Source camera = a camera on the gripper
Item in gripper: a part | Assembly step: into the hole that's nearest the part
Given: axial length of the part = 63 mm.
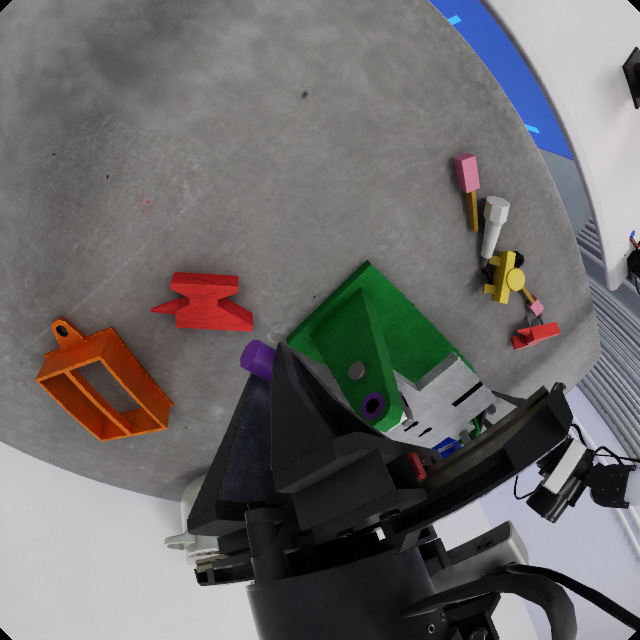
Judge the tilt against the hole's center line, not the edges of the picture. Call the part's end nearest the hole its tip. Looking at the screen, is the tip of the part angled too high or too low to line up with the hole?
Too low

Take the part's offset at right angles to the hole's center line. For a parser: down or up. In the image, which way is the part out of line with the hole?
down

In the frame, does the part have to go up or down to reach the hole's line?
It has to go up in the frame.

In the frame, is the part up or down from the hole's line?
It's down from the line in the frame.

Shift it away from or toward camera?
Away

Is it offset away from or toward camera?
Toward
